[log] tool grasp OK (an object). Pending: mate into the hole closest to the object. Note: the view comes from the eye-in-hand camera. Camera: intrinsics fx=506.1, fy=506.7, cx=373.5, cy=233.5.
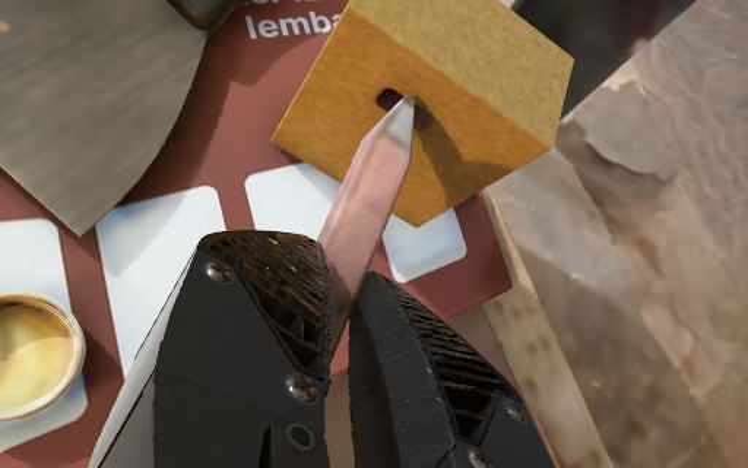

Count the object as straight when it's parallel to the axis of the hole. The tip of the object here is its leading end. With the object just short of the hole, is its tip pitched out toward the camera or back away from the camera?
Out toward the camera
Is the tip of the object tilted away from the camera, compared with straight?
No
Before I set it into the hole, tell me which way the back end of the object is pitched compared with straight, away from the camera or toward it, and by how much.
Away from the camera by 6°
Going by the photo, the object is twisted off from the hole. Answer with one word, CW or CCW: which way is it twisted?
CW
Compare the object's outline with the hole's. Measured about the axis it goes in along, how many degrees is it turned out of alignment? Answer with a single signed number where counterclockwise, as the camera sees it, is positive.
-6 degrees
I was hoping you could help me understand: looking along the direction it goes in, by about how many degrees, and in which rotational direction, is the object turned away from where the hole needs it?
6° clockwise
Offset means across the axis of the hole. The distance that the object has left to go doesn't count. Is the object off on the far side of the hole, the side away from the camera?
No
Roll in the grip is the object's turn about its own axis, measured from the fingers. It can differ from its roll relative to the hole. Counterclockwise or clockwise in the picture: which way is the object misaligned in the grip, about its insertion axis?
clockwise
